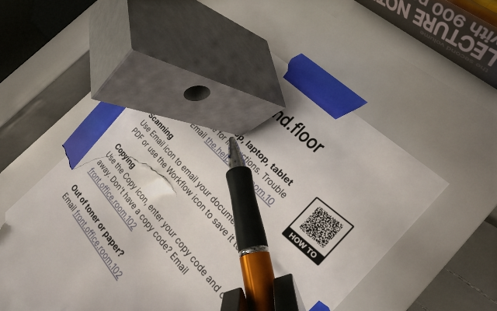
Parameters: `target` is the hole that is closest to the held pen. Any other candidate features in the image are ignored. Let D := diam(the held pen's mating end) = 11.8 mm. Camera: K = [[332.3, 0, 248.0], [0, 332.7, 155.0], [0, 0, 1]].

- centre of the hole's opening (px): (197, 93)
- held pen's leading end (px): (231, 137)
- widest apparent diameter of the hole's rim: 27 px
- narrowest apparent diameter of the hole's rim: 15 px
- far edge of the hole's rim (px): (198, 100)
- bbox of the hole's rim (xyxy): [183, 85, 210, 101]
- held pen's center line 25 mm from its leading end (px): (241, 185)
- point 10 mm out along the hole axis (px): (199, 109)
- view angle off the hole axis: 56 degrees
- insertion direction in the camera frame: [-0.20, -0.91, 0.37]

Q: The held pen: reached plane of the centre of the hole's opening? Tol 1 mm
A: no
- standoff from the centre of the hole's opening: 33.7 mm
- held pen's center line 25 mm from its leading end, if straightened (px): (242, 187)
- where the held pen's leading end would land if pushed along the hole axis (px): (219, 79)
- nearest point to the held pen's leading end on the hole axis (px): (207, 150)

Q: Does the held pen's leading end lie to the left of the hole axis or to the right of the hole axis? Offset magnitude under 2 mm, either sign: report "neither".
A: right

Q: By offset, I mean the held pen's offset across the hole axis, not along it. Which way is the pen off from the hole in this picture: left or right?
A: right

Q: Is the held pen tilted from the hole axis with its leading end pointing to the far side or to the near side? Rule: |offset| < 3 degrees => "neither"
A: far side

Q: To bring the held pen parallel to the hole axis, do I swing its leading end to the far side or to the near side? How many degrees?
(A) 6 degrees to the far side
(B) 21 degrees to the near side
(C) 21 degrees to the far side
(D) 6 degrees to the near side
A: D

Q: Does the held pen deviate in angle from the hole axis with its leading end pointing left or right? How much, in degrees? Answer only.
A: 1 degree right

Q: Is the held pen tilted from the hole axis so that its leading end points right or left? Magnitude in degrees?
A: 1 degree right

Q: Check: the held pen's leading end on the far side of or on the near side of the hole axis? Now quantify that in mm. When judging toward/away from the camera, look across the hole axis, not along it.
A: 9.0 mm to the near side
